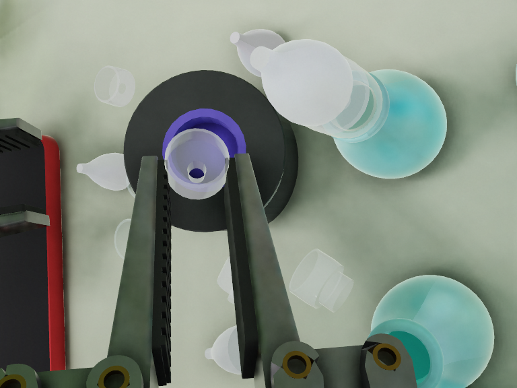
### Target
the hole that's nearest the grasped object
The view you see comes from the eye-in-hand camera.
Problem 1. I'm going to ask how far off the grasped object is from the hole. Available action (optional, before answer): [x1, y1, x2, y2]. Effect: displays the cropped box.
[90, 70, 320, 300]
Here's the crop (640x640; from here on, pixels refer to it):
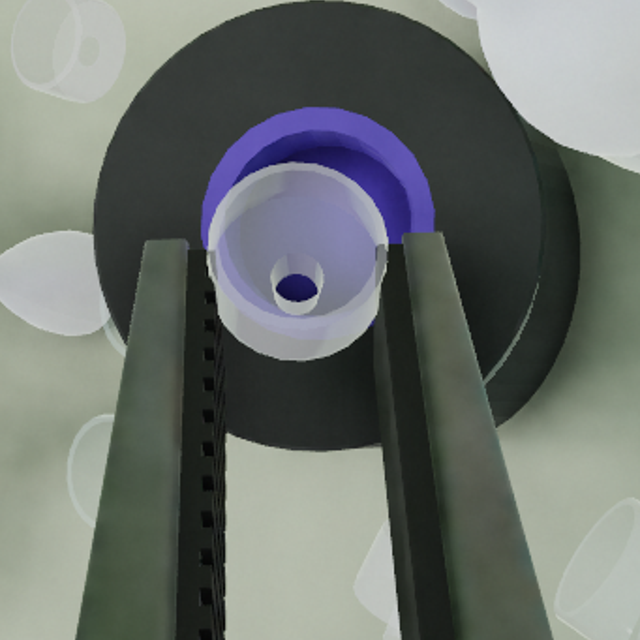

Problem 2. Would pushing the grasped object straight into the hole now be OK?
Not yet. Tilt the grasped object's back end 9.5° to the left and 13.4° toward the bottom of the picture, pivoting on its leading end. Shift the grasped object 10.8 mm toward the top of the picture. Then push it straight in.
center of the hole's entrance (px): (317, 222)
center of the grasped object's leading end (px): (296, 294)
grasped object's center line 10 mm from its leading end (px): (297, 265)
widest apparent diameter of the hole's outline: 189 px
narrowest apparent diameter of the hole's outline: 185 px
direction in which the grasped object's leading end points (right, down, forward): [-0.13, 0.29, 0.95]

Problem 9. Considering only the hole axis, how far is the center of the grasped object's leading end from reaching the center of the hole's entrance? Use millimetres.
Can't tell exactly when looking along the axis: roughly 9 to 28 mm. A side view would settle it.
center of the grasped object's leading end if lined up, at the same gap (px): (299, 204)
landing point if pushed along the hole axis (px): (314, 305)
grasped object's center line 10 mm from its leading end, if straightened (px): (282, 285)
